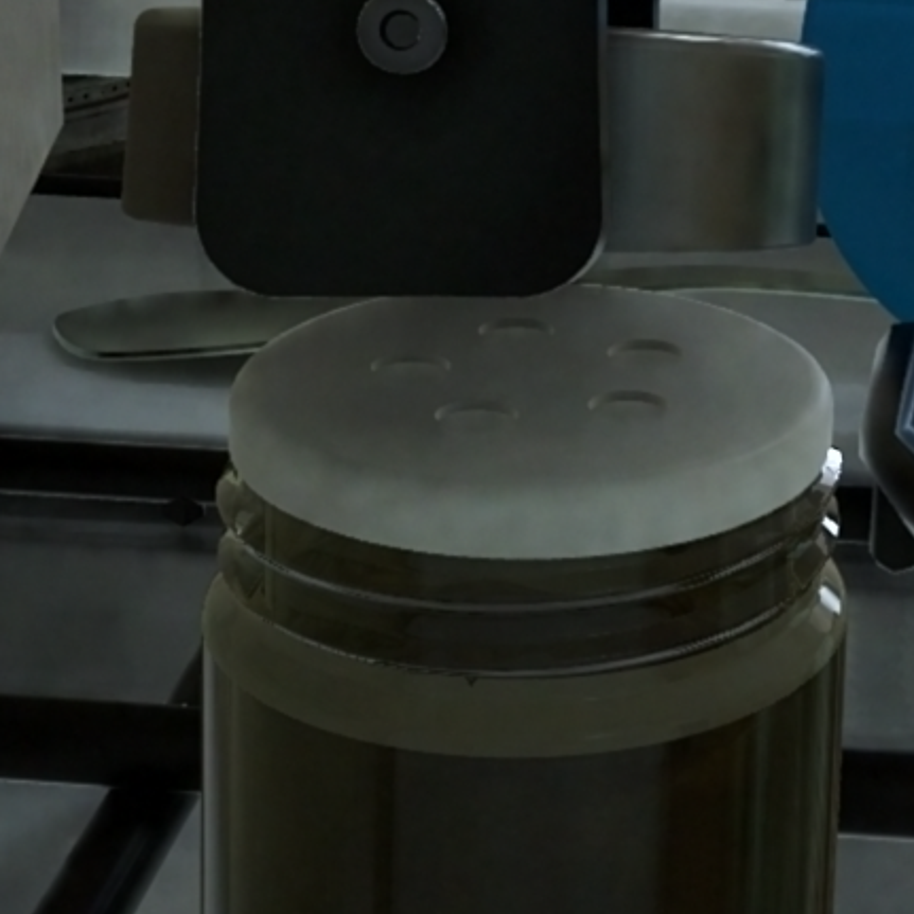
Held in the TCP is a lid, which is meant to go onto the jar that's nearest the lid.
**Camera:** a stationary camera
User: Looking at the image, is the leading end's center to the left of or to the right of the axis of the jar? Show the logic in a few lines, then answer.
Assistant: Leading end at (474, 229), jar at (536, 372)
Gap along the axis ≈ 9.7 mm
Pushed straight on, it lands at (471, 370)
Its miss has a component of 64.8 px to the left
Scale that way ≈ 15.31 px/mm
Offset = 64.8 / 15.31 = 4.2 mm
Final answer: left

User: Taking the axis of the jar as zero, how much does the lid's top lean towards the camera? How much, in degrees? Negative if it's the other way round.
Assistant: -15

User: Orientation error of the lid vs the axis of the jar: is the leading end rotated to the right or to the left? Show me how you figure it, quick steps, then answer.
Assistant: Leading end at (474, 229)
10 mm back along its center line: (484, 75)
If it were straight, that would be at (478, 80)
The difference has a component of 5.7 px to the right
At about 15.54 px/mm, that's 5.7 / 15.54 = 0.4 mm
Its top leans asin(0.4 / 10) = 2° that way, so its leading end points to the left
Final answer: left

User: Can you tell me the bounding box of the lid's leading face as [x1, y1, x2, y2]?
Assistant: [121, 207, 814, 254]

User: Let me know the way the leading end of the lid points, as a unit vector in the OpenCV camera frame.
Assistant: [-0.05, 1.00, -0.08]

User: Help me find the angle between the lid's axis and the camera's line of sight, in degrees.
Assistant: 87 degrees
